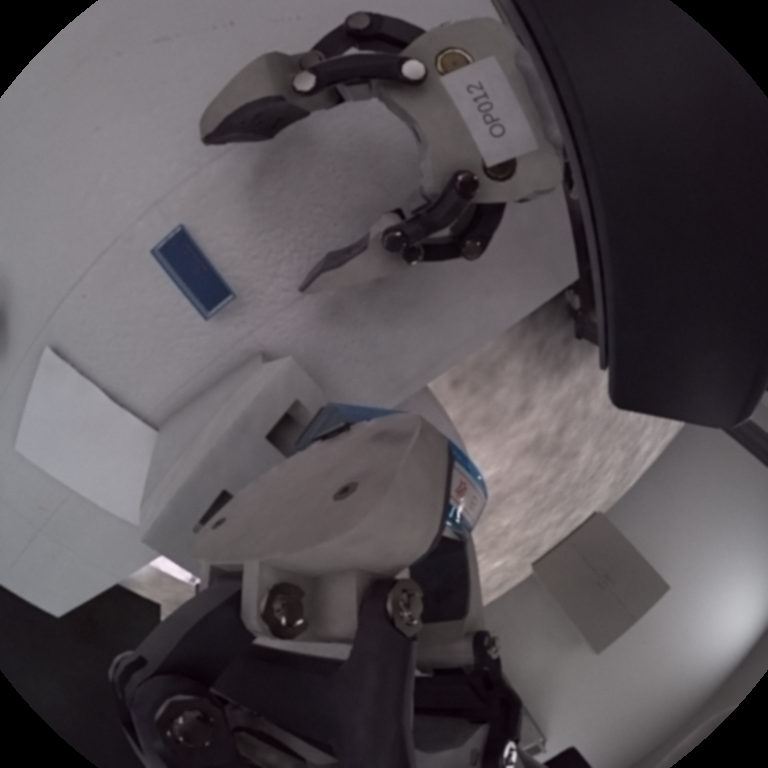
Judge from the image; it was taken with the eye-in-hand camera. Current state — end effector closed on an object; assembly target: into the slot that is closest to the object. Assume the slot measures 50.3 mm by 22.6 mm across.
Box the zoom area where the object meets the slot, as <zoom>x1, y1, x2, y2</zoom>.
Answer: <zoom>190, 320, 500, 630</zoom>
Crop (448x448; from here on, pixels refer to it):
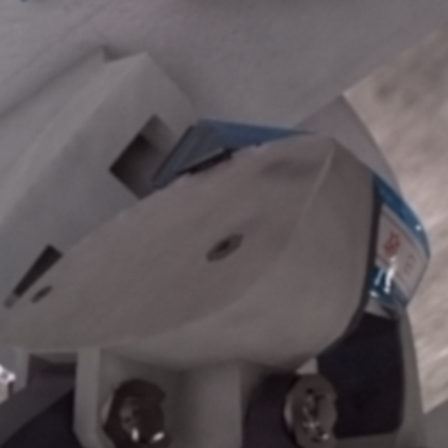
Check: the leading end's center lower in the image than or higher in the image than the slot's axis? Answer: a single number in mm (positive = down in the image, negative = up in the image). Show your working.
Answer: Leading end at (230, 203), slot at (185, 193)
Gap along the axis ≈ 24.6 mm
Pushed straight in, it lands at (185, 191)
Its miss has a component of 1.9 px up in the image
Scale that way ≈ 3.16 px/mm
Offset = 1.9 / 3.16 = 0.6 mm
=> -0.6
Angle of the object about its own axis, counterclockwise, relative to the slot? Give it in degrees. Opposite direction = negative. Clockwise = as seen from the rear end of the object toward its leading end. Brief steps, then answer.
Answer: Across its leading end, its midline runs from (212, 230) to (247, 177)
Matched to the slot, that would run from (211, 229) to (249, 178)
So it's rolled about 4° counterclockwise
=> 4
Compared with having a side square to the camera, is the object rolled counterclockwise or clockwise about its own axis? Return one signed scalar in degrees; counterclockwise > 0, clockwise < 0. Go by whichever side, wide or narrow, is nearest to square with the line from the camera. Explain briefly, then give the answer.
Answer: Across its leading end, its midline runs from (212, 230) to (247, 177)
Square to the camera, that would run from (221, 234) to (239, 172)
So it's rolled about 20° clockwise
=> -20
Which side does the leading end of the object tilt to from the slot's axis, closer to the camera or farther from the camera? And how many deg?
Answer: 4 degrees farther
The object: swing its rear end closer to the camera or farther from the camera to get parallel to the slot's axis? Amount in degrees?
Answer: 4 degrees farther
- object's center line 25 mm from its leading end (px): (287, 219)
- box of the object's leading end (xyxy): [148, 124, 298, 270]
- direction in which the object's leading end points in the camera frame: [-0.60, 0.04, 0.80]
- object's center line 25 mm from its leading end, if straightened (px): (293, 218)
